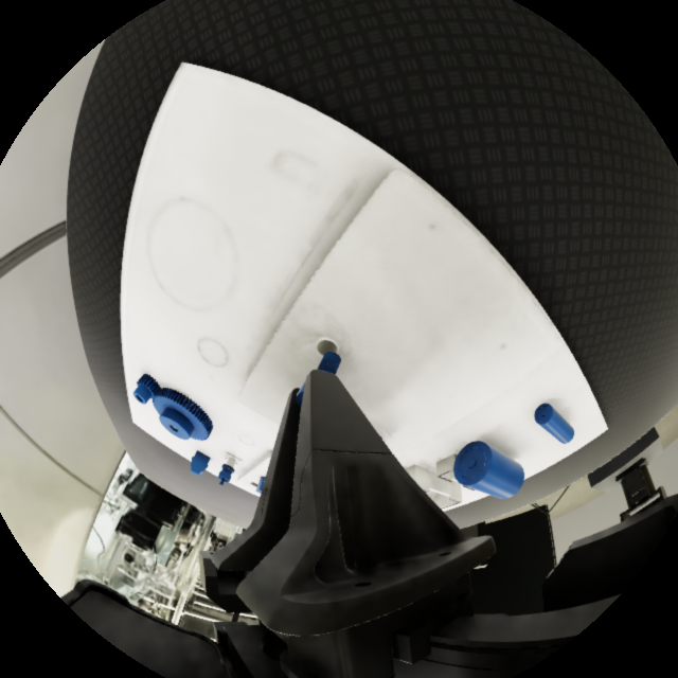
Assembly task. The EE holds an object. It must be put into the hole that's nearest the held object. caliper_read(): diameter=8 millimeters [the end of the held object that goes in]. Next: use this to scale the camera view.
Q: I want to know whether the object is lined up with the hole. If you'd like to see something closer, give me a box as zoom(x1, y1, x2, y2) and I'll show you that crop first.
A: zoom(280, 310, 390, 420)
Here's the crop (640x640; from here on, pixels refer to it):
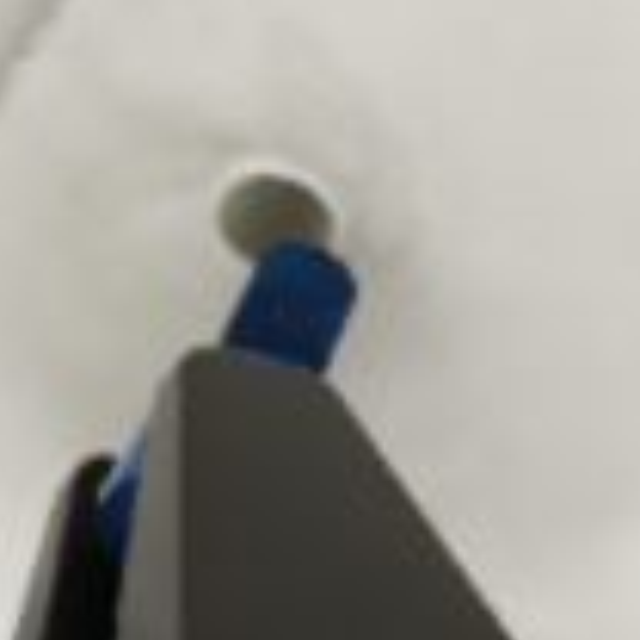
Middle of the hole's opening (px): [274, 224]
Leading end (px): [306, 282]
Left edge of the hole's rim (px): [218, 207]
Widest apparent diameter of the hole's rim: 117 px
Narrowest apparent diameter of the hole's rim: 90 px
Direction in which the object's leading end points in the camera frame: [0.25, -0.54, 0.80]
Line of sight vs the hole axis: 40°
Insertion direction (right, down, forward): [0.16, -0.58, 0.80]
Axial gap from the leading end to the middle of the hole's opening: 1.4 mm
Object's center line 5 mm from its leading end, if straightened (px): [293, 325]

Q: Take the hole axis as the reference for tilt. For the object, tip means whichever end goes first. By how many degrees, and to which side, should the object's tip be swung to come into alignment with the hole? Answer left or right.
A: 6 degrees, left

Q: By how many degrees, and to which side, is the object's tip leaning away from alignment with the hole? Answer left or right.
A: 6 degrees, right

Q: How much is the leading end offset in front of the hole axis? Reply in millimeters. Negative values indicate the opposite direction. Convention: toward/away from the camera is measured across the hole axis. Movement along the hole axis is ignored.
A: -3.3

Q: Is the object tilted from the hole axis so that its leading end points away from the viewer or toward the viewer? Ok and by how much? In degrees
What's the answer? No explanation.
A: 1° away
